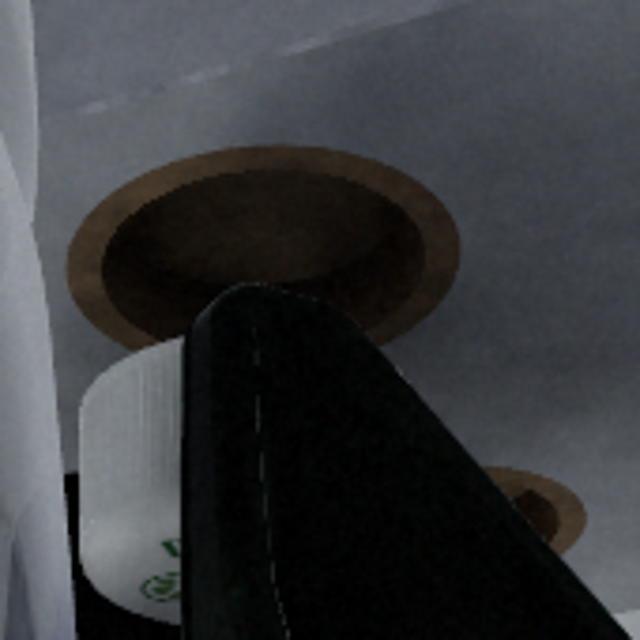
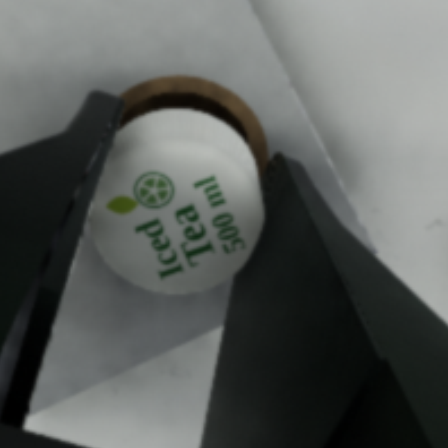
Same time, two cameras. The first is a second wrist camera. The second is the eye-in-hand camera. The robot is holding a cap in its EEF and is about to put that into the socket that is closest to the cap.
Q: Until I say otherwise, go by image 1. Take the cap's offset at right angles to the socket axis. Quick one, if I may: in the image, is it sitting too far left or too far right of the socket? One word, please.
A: left
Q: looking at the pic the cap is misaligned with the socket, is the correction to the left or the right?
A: to the right
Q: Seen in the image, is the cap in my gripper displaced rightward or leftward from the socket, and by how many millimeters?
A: Leftward, 2.3 mm
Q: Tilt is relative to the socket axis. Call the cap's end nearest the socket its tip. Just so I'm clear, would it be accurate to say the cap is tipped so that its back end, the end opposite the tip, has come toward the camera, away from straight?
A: No
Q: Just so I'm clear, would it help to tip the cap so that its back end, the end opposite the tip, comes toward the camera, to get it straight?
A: Yes
